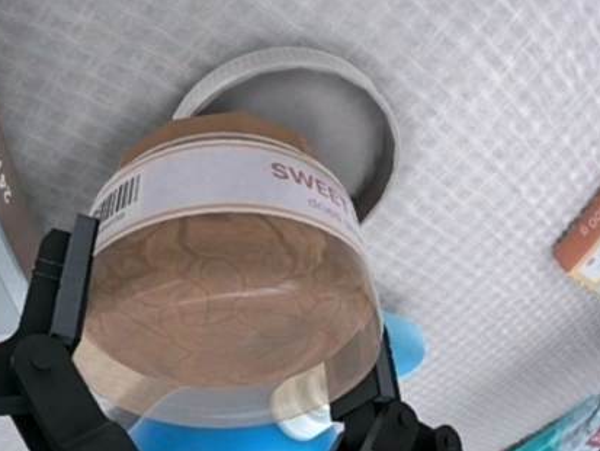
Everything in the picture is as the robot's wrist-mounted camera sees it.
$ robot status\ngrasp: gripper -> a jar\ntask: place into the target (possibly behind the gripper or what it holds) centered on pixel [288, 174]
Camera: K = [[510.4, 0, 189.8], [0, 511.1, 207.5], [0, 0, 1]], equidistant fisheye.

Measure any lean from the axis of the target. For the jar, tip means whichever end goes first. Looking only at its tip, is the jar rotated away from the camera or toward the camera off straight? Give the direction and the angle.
Toward the camera, 4°

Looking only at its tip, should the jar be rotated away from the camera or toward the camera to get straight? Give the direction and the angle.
Away from the camera, 4°

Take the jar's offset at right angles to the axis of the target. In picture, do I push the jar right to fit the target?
Yes

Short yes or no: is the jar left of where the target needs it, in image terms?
Yes

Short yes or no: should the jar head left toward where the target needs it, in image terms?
No

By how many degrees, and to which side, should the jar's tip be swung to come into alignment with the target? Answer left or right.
4 degrees, left

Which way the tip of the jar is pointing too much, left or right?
It points too much to the right.

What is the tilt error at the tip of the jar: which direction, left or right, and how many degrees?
Right, 4°

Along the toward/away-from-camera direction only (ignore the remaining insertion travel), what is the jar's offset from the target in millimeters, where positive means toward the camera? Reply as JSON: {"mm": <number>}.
{"mm": -2.4}

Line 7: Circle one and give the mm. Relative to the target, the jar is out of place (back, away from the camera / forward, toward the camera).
Back, away from the camera, 2.4 mm
